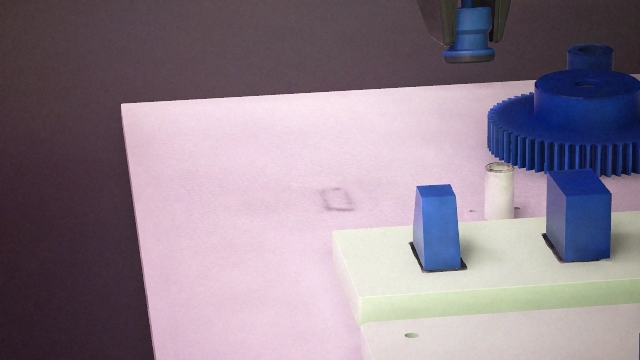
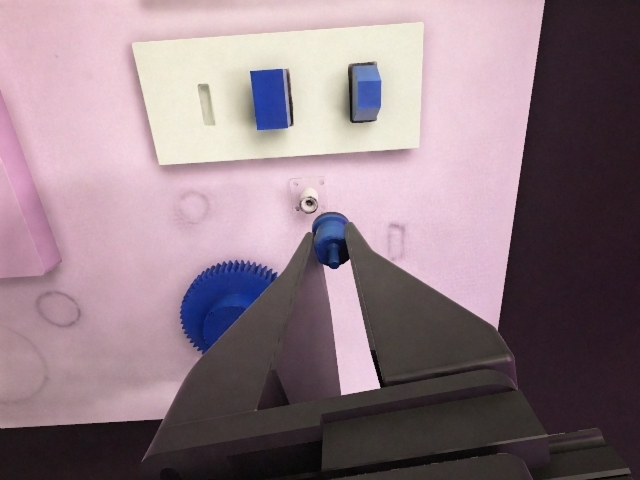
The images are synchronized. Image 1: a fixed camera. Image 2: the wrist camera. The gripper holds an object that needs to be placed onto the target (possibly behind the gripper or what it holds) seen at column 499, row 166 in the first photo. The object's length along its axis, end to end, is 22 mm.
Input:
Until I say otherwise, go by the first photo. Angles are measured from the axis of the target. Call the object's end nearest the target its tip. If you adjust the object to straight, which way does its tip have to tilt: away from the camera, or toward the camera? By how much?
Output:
Away from the camera, 12.6 degrees

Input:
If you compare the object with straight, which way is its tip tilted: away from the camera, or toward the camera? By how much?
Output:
Toward the camera, 12.6 degrees

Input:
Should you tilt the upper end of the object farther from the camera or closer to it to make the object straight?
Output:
closer

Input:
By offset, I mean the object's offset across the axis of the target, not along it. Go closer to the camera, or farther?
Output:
Farther.

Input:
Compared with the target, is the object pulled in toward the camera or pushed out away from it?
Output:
Pulled in

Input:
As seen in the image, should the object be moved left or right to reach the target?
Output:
Right

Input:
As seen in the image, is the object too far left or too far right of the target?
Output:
Too far left

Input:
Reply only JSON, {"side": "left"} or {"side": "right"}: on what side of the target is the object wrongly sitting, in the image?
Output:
{"side": "left"}

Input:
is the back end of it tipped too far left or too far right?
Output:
left
